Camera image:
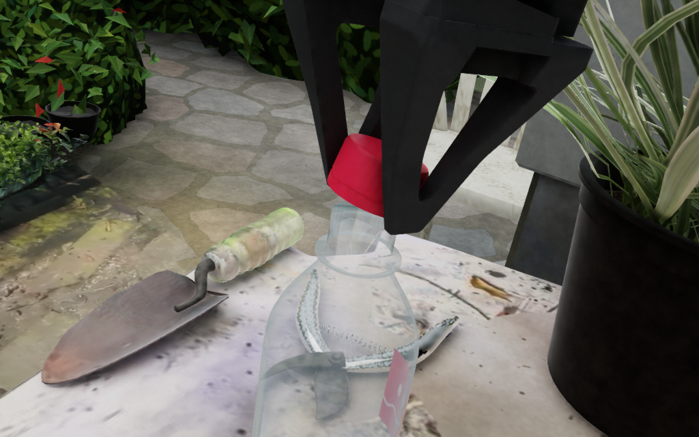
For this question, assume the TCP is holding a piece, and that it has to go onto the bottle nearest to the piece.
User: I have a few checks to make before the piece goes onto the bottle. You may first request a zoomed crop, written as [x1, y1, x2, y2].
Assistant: [300, 140, 430, 270]
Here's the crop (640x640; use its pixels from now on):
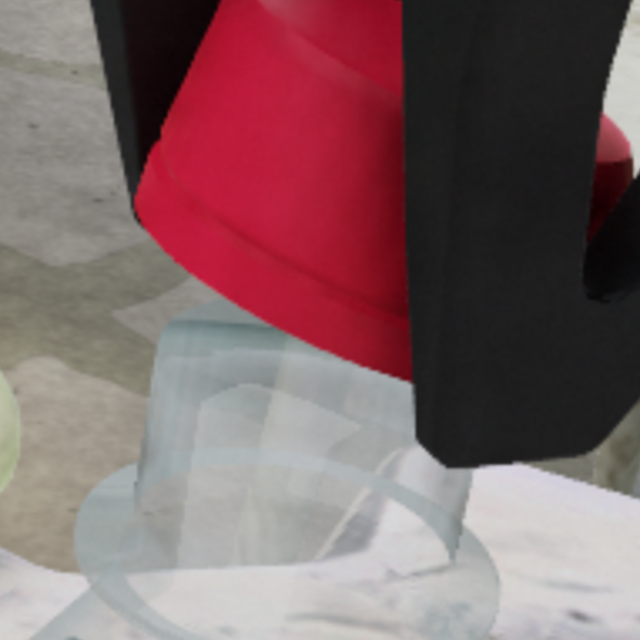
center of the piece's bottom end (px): (337, 283)
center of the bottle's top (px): (324, 369)
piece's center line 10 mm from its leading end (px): (395, 160)
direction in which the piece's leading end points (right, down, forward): [-0.40, 0.86, 0.32]
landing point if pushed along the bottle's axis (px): (317, 393)
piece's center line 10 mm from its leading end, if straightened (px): (362, 155)
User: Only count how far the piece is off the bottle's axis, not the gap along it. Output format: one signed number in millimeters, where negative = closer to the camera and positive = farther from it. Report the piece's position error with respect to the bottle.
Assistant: -4.2
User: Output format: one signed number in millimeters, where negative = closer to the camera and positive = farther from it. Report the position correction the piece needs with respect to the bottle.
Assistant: 4.2
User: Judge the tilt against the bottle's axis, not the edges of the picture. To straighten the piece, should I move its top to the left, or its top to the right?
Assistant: Top to the left
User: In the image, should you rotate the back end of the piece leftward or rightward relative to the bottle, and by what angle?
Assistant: Leftward, 13.7°
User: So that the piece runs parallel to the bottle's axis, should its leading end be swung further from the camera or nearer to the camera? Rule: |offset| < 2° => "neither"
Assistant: further
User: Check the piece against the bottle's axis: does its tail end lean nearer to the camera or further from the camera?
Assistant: further
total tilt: 15.4°
